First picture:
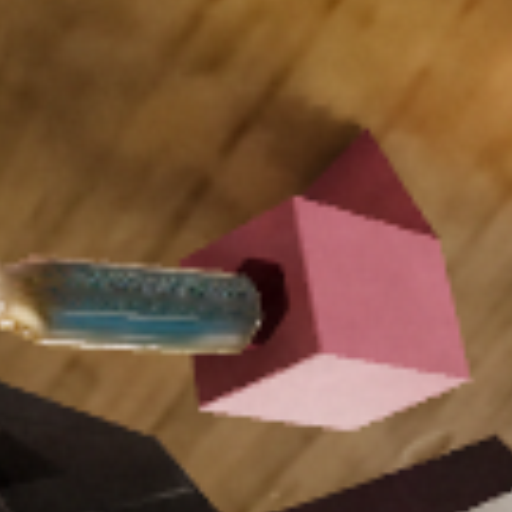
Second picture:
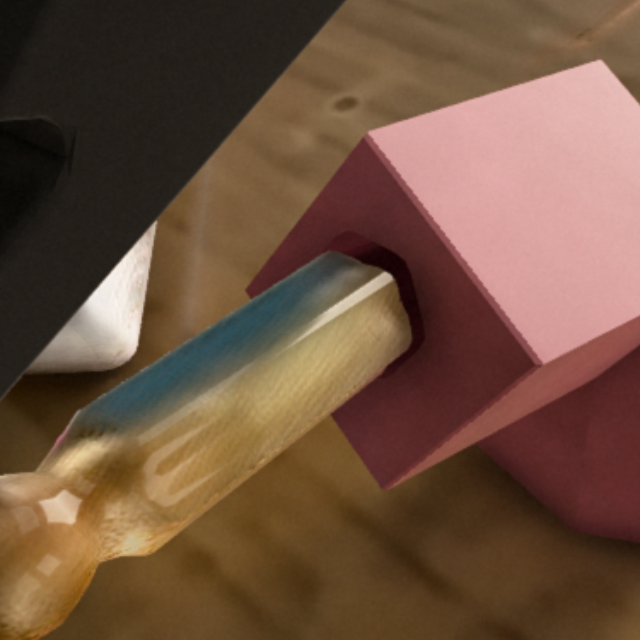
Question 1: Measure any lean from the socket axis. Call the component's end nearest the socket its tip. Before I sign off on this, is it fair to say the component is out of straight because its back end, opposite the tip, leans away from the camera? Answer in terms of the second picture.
No
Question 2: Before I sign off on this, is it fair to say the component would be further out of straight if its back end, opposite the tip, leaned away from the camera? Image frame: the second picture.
No
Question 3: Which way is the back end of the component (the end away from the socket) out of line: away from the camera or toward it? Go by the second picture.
Toward it
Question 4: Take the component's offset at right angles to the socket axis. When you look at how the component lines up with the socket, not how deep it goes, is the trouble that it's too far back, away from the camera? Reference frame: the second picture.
No
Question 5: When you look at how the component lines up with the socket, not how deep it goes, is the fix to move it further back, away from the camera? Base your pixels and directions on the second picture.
Yes
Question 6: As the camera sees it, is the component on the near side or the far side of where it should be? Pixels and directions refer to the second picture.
the near side
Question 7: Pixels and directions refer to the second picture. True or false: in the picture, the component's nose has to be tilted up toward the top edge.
False
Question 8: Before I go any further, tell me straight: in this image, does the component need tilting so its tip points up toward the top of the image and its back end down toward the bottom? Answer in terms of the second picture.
No
